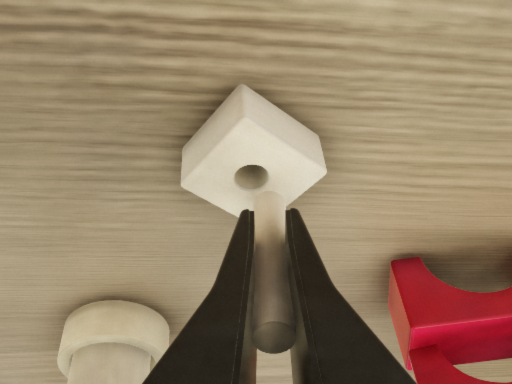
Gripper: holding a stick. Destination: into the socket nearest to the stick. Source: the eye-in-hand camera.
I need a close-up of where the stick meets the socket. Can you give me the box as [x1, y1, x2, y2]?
[170, 120, 350, 300]
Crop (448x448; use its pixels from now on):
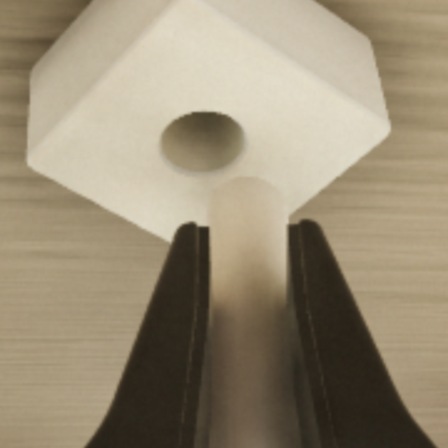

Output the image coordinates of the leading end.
(246, 210)

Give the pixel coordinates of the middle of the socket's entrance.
(203, 147)

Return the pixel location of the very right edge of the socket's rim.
(246, 142)

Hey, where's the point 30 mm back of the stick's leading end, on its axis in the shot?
(252, 389)

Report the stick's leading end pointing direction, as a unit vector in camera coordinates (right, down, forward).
[0.00, -0.52, 0.85]

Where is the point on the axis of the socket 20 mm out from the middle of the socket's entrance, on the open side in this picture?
(214, 282)

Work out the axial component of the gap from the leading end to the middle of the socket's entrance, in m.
0.0058 m

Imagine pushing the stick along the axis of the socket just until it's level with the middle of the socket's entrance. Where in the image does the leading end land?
(242, 173)

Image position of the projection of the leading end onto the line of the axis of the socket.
(206, 183)

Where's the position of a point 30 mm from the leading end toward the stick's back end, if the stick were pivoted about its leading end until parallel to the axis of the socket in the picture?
(271, 436)

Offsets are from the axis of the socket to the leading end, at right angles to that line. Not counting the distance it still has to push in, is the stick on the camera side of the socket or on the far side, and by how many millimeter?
On the far side, 4.6 mm.

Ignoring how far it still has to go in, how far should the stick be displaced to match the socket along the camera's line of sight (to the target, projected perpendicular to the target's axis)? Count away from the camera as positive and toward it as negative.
-4.6 mm

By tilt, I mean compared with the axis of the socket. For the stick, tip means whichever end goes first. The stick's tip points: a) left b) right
b

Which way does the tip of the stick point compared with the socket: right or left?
Right

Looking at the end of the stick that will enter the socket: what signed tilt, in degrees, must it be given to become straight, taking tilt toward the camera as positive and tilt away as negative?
12°

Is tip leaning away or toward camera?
away
